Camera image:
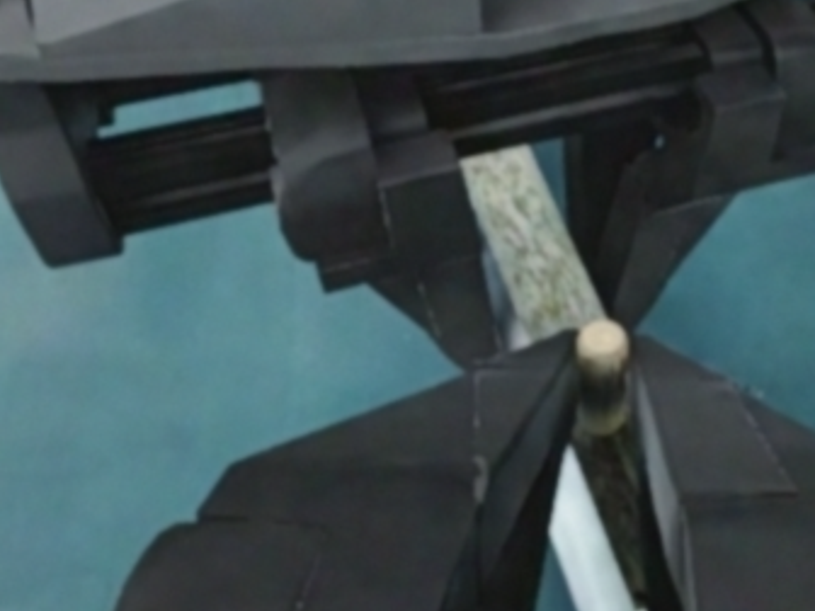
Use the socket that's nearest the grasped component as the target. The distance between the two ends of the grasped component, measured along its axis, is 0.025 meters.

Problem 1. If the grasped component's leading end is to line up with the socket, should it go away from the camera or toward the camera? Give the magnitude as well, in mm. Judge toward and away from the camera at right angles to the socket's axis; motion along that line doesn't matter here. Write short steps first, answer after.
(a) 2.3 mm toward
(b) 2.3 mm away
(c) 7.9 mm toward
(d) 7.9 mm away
Leading end at (600, 420), socket at (604, 415)
Gap along the axis ≈ 2.1 mm
Pushed straight in, it lands at (600, 426)
Its miss has a component of 11.5 px toward the camera
Scale that way ≈ 4.9 px/mm
Offset = 11.5 / 4.9 = 2.3 mm
Answer: b
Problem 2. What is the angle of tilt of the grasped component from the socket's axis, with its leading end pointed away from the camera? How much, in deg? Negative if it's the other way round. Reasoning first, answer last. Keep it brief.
If it were straight, the grasped component would be seen about 32° from end-on
It's seen about 32° from end-on
Its top leans 32 - 32 = 0°
Answer: 0
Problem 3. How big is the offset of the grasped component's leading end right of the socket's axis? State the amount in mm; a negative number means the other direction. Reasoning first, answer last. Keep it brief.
Leading end at (600, 420), socket at (604, 415)
Gap along the axis ≈ 2.1 mm
Pushed straight in, it lands at (600, 426)
Its miss has a component of 3.9 px left
Scale that way ≈ 5.72 px/mm
Offset = 3.9 / 5.72 = 0.7 mm
Answer: -0.7
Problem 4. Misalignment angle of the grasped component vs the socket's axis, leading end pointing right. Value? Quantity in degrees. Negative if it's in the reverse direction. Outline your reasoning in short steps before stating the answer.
Leading end at (600, 420)
20 mm back along its center line: (602, 352)
If it were straight, that would be at (605, 352)
The difference has a component of 2.8 px left
At about 6.36 px/mm, that's 2.8 / 6.36 = 0.4 mm
Its top leans asin(0.4 / 20) = 1° that way, so its leading end points right
Answer: 1
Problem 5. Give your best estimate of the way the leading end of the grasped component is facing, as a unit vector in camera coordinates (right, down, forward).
[-0.01, 0.63, 0.78]
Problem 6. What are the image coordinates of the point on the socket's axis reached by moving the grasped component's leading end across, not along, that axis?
(605, 409)
